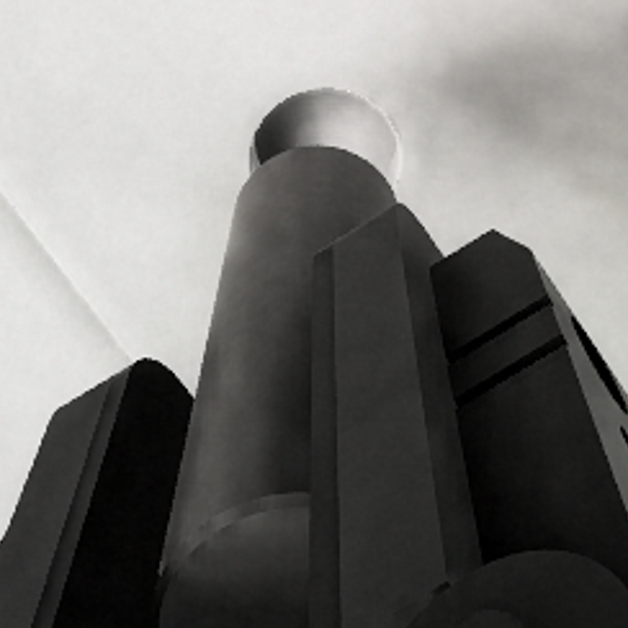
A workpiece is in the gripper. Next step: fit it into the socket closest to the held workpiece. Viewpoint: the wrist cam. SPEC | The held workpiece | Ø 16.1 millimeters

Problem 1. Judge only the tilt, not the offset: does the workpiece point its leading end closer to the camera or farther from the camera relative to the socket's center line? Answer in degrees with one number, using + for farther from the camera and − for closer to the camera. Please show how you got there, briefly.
If it were straight, the workpiece would be seen about 25° from end-on
It's seen about 26° from end-on
Its tail end leans 26 - 25 = 1° farther from the camera, so its leading end points closer to the camera
So: -1
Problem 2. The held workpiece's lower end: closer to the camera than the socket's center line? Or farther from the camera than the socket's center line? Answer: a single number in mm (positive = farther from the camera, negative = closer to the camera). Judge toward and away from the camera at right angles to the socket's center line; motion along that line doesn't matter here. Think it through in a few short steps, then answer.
Leading end at [316, 221], socket at [325, 160]
Gap along the axis ≈ 20.5 mm
Pushed straight in, it lands at [319, 141]
Its miss has a component of 19.0 px closer to the camera
Scale that way ≈ 8.23 px/mm
Offset = 19.0 / 8.23 = 2.3 mm
So: -2.3
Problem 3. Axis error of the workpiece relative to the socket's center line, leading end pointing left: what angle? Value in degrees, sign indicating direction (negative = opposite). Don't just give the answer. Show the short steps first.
Leading end at [316, 221]
30 mm back along its center line: [307, 412]
If it were straight, that would be at [311, 406]
The difference has a component of 4.1 px left
At about 14.01 px/mm, that's 4.1 / 14.01 = 0.3 mm
Its tail end leans asin(0.3 / 30) = 1° that way, so its leading end points right
So: -1
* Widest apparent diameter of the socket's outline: 150 px
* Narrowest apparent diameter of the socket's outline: 140 px
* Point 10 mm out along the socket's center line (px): [325, 197]
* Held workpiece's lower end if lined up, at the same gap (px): [324, 243]
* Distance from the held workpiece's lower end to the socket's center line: 2.4 mm
